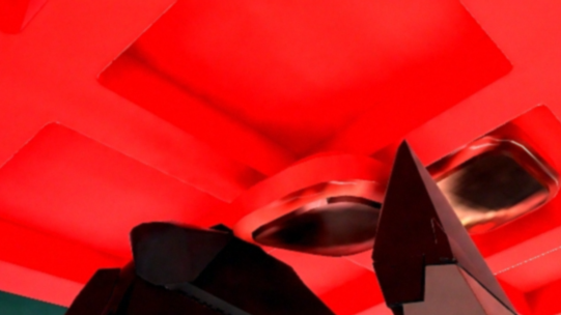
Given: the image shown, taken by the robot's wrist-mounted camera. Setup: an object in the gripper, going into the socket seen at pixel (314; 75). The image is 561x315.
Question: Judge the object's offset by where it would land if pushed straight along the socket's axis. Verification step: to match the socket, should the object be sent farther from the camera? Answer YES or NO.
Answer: NO
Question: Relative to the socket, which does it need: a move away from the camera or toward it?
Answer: toward
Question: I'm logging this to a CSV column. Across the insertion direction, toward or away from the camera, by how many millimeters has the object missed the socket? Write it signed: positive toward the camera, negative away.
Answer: -26.3
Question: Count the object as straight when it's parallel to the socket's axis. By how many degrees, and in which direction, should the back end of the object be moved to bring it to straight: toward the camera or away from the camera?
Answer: 13°, toward the camera
